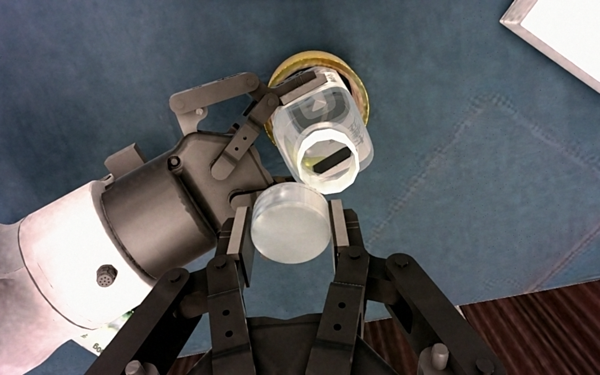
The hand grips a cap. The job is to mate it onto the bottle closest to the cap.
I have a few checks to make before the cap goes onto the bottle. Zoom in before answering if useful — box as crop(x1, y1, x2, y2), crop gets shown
crop(170, 70, 410, 310)
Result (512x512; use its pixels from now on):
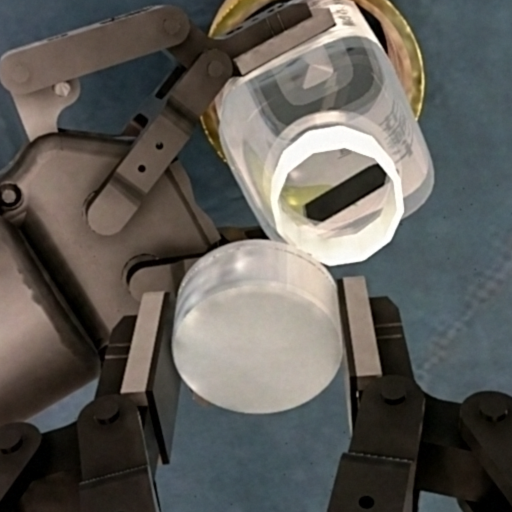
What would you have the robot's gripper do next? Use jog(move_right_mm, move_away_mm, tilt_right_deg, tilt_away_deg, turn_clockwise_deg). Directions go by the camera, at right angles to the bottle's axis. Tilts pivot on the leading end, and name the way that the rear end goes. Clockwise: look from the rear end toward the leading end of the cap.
jog(22.2, -17.5, 1, -9, 0)
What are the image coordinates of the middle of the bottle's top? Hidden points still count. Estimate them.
[337, 205]
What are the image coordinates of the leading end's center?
[258, 306]
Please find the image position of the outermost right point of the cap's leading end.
[339, 301]
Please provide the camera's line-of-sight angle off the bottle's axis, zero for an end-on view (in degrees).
22
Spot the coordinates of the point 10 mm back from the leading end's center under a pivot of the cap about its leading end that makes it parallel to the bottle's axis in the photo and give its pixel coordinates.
[258, 326]
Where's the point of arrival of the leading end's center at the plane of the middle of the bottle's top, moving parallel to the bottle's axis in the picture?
[259, 271]
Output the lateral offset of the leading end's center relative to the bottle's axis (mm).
28.2
